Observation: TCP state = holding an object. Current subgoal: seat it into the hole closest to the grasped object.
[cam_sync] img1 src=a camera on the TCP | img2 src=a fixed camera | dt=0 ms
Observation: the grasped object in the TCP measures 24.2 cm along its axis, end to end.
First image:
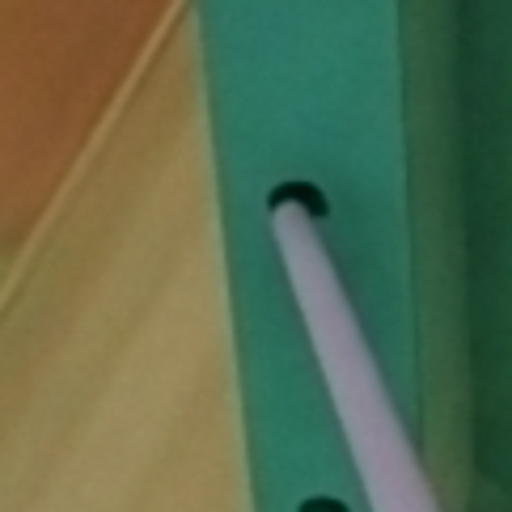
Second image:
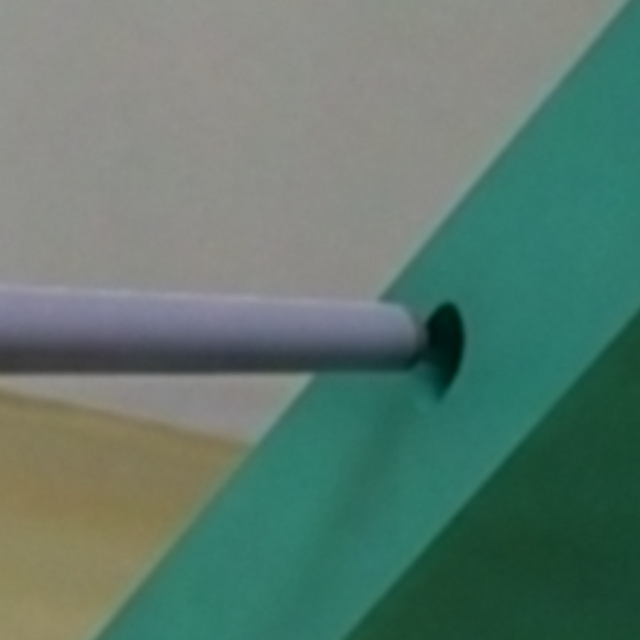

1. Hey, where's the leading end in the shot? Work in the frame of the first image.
(289, 216)
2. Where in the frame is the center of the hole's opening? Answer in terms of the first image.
(298, 207)
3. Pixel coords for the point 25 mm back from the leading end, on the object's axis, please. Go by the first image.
(333, 326)
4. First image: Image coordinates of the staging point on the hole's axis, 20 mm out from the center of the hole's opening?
(262, 317)
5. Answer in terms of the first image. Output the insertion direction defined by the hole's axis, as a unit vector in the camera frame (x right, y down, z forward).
[0.20, -0.67, 0.71]
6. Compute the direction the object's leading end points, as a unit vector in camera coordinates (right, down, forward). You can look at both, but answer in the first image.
[-0.14, -0.56, 0.82]
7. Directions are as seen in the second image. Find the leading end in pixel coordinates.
(406, 339)
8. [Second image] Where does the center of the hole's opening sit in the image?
(436, 356)
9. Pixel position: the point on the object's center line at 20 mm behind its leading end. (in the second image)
(154, 334)
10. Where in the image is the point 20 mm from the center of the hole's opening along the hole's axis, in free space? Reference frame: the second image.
(138, 274)
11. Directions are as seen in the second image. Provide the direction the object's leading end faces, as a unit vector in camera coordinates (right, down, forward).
[0.78, 0.01, 0.63]
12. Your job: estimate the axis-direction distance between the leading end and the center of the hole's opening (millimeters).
2.1
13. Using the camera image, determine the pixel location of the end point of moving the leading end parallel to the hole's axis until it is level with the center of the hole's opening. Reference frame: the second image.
(437, 347)
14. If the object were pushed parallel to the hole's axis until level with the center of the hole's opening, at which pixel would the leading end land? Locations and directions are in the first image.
(293, 205)
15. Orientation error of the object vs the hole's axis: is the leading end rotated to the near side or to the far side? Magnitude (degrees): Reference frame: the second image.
19.4° to the far side
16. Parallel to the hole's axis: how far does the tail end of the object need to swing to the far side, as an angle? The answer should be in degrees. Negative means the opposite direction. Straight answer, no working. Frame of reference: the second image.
19.4
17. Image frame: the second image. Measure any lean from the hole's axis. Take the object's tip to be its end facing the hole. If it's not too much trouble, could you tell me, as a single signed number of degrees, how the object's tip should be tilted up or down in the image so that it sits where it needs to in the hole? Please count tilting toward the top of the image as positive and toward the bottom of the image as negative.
-10.3°
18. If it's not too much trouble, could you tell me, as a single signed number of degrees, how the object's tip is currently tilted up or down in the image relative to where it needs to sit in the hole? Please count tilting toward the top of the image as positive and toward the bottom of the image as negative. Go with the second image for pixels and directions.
+10.3°
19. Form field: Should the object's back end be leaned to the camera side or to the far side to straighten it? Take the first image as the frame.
The back end should be leaned 13.9° to the far side.
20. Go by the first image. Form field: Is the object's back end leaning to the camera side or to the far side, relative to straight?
The back end leans 13.9° to the camera side.
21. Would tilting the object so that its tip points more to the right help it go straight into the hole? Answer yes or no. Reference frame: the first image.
yes
